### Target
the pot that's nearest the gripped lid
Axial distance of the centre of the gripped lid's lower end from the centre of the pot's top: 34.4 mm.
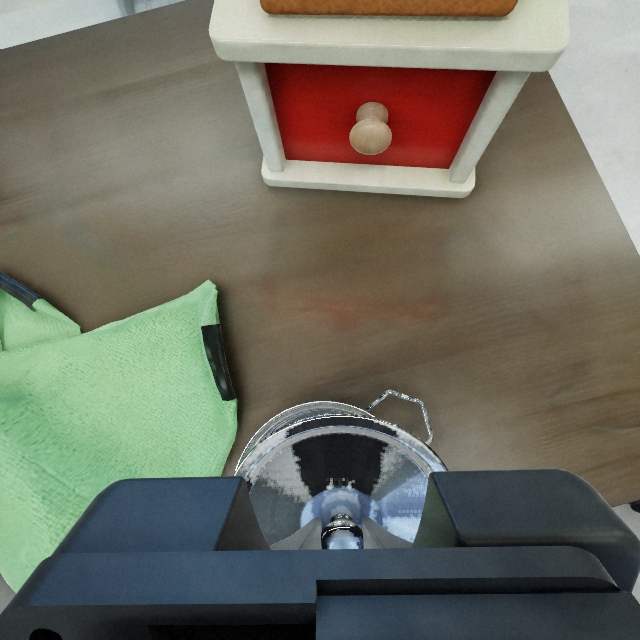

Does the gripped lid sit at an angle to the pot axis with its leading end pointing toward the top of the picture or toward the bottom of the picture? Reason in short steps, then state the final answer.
Leading end at (341, 519)
10 mm back along its center line: (342, 538)
If it were straight, that would be at (341, 527)
The difference has a component of 11.5 px toward the bottom of the picture
At about 2.8 px/mm, that's 11.5 / 2.8 = 4.1 mm
Its rear end leans asin(4.1 / 10) = 24° that way, so its leading end points toward the top of the picture
So: Up
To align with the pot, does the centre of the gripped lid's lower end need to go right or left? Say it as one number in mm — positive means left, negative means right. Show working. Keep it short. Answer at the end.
Leading end at (341, 519), pot at (324, 499)
Gap along the axis ≈ 34.4 mm
Pushed straight on, it lands at (340, 496)
Its miss has a component of 16.3 px right
Scale that way ≈ 1.94 px/mm
Offset = 16.3 / 1.94 = 8.4 mm
So: 8.4
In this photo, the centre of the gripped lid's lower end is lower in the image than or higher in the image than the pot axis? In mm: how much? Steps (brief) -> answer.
Leading end at (341, 519), pot at (324, 499)
Gap along the axis ≈ 34.4 mm
Pushed straight on, it lands at (340, 496)
Its miss has a component of 3.2 px toward the top of the picture
Scale that way ≈ 2.1 px/mm
Offset = 3.2 / 2.1 = 1.5 mm
So: Higher, 1.5 mm
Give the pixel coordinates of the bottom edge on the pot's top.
(324, 610)
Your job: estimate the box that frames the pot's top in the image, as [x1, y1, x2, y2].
[230, 401, 420, 609]
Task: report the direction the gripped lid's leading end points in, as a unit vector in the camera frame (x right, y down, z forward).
[0.03, -0.21, 0.98]
